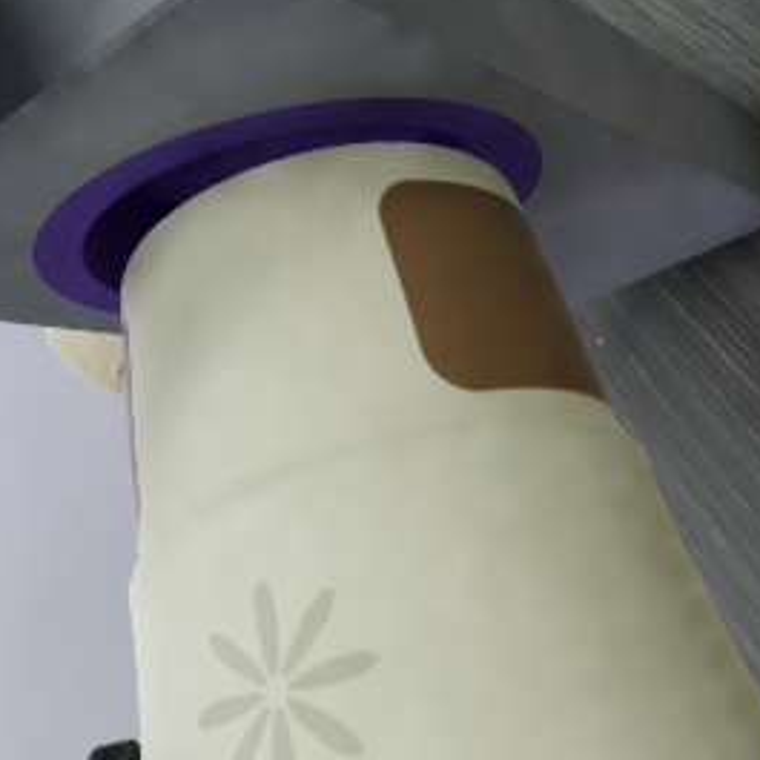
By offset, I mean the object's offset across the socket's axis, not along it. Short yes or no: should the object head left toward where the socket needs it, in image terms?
Yes
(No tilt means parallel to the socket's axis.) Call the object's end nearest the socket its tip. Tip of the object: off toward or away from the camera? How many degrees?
Away, 8°
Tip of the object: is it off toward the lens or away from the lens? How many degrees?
Away from the lens, 8°
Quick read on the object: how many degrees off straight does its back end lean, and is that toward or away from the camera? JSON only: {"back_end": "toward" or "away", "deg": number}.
{"back_end": "toward", "deg": 8}
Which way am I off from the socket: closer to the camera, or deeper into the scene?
Closer to the camera.
